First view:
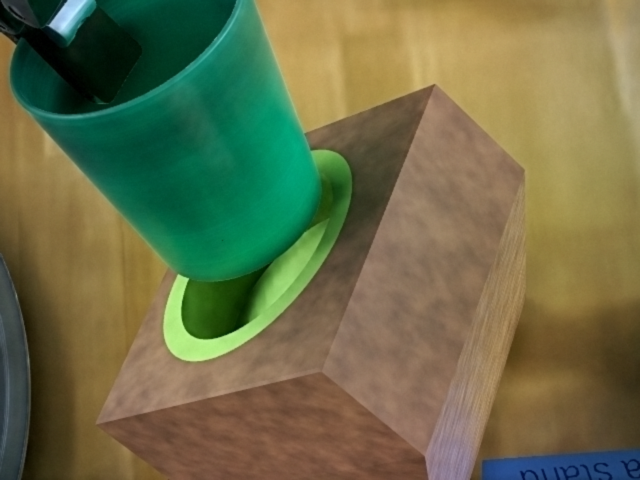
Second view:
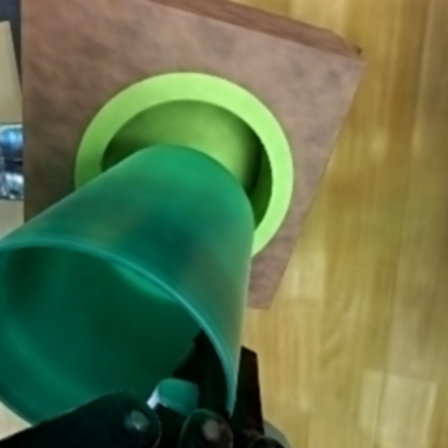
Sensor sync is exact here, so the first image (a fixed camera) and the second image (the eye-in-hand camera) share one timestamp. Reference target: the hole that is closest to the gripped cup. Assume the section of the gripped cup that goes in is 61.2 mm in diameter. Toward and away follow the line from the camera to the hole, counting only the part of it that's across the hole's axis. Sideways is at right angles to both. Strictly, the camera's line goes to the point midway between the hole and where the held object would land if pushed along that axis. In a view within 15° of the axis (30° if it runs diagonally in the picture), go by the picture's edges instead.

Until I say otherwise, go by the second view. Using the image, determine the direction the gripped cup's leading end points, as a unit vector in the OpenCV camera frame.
[0.21, -0.67, 0.72]
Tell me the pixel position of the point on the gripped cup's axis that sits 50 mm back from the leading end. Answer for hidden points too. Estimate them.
[135, 297]
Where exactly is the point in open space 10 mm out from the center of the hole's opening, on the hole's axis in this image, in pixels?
[189, 204]
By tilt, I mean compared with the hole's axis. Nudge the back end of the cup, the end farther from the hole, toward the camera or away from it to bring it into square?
Away from it
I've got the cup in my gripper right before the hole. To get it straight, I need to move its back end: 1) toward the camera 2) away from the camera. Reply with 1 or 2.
2
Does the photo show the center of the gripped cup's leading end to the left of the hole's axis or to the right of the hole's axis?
Left
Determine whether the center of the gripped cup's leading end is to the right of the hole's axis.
No
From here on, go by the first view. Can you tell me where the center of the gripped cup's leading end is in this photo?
[242, 217]
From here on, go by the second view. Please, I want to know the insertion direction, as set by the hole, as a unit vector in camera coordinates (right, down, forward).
[-0.14, -0.70, 0.70]
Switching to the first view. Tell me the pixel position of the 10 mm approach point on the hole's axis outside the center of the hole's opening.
[233, 234]
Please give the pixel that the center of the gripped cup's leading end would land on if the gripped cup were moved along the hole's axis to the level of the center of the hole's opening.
[265, 237]
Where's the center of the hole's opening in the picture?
[255, 253]
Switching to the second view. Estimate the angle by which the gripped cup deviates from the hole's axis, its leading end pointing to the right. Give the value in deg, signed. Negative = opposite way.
20
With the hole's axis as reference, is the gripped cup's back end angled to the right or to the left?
Left
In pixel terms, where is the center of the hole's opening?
[187, 192]
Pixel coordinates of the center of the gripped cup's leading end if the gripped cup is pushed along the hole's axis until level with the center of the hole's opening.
[179, 204]
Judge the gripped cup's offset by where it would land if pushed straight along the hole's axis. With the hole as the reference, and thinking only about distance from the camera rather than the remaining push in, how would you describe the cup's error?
Further from the camera than the target
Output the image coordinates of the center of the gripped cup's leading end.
[181, 219]
